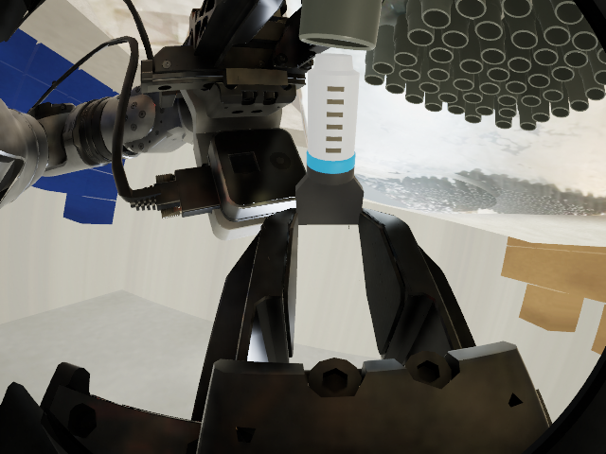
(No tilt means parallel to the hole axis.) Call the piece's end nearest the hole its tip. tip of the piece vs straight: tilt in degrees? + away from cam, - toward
-10°

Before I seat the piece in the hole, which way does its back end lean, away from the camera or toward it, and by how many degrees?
Away from the camera, by 10 degrees.

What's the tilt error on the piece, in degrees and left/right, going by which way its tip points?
5° left

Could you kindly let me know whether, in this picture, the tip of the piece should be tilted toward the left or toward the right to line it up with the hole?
The tip should be tilted toward the right.

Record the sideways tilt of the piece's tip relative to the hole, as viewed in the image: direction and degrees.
Left, 5°
